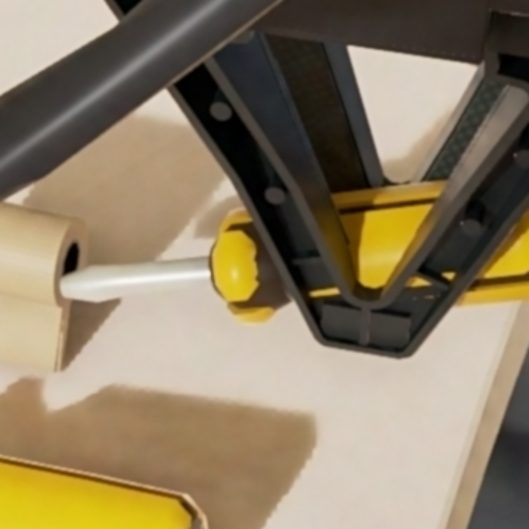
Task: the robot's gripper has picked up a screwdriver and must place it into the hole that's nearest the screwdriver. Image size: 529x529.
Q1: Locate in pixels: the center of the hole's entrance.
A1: (71, 263)
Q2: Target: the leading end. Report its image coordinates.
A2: (64, 286)
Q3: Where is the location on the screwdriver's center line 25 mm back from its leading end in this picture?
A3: (220, 268)
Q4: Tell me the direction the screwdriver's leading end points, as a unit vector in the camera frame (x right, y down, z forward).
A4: [-0.90, 0.07, 0.43]
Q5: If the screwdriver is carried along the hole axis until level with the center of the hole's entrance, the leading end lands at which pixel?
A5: (57, 285)
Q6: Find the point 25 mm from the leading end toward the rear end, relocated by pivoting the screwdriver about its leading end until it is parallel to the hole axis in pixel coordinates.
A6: (223, 321)
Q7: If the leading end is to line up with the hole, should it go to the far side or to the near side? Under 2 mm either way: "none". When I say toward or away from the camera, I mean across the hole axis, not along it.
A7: Far side
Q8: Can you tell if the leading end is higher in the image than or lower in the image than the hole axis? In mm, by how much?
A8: Lower, 4 mm
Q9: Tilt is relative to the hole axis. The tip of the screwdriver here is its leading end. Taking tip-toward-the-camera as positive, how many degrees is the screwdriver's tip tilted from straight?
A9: -7 degrees
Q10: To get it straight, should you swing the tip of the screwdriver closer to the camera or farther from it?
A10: closer
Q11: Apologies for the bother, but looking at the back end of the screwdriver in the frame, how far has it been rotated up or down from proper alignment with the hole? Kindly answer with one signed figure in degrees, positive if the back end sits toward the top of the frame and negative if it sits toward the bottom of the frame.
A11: +17°
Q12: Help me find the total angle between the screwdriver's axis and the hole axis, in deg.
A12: 18 deg
